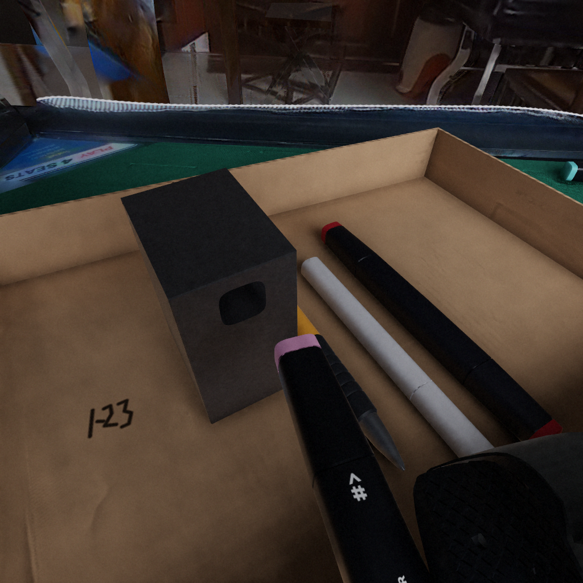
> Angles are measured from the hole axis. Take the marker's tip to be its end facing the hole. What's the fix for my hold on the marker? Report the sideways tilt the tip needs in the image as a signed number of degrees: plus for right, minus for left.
-11°
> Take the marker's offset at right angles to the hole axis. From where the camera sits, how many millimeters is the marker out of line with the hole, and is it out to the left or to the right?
6 mm, to the right
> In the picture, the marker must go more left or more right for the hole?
More left
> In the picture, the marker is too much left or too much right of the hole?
Too much right
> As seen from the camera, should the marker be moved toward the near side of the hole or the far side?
near
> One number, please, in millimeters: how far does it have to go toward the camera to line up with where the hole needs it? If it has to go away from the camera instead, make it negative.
+2 mm
